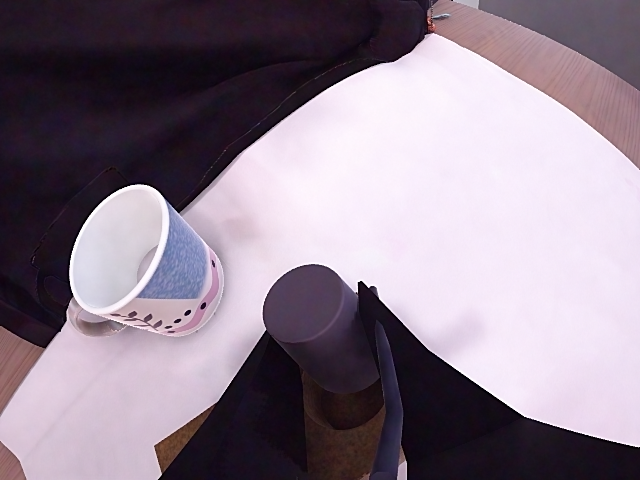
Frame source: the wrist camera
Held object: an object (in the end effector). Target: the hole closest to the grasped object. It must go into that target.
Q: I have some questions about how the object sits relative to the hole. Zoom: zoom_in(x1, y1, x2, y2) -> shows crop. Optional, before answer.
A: zoom_in(250, 240, 480, 470)
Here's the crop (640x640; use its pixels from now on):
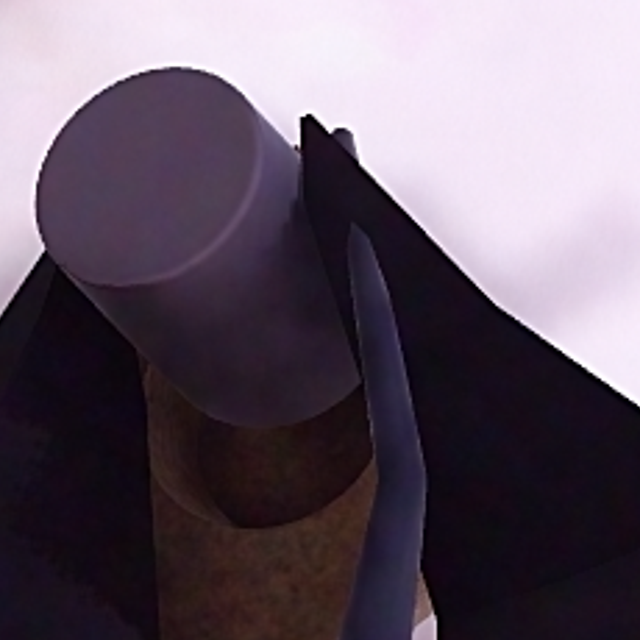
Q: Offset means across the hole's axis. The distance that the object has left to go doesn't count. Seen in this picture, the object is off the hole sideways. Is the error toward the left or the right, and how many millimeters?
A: Toward the right, 5.4 mm
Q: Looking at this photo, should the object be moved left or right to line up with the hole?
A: It should be moved left.
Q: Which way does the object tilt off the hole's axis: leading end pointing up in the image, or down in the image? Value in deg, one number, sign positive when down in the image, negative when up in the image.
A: -2
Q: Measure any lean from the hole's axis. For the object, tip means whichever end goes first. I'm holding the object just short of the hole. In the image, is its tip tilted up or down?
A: Up
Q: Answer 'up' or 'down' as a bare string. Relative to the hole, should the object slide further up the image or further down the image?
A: down
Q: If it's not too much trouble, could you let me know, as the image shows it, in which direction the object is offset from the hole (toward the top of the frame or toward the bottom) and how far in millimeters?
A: Toward the top of the frame, 7.8 mm
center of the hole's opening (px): (258, 399)
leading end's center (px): (270, 306)
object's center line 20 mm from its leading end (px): (206, 239)
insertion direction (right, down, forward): [0.39, 0.63, 0.67]
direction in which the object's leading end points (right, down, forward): [0.38, 0.61, 0.69]
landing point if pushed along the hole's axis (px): (297, 335)
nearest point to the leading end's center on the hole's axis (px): (228, 375)
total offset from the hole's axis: 9.5 mm
